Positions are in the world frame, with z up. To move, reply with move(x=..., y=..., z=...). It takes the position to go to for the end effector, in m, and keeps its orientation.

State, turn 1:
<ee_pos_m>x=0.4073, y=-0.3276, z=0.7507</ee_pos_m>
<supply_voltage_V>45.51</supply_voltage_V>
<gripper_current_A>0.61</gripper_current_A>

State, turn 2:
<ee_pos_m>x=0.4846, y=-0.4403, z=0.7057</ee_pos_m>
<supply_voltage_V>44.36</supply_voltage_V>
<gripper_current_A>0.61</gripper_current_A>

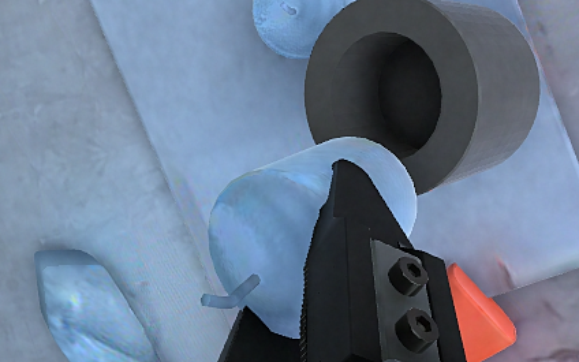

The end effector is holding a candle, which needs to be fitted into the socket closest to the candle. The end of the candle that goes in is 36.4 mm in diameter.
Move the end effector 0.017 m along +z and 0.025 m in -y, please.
move(x=0.4846, y=-0.4653, z=0.7227)
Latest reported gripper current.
0.61 A
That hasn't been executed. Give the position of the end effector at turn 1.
x=0.4073, y=-0.3276, z=0.7507
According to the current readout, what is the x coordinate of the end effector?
0.4846
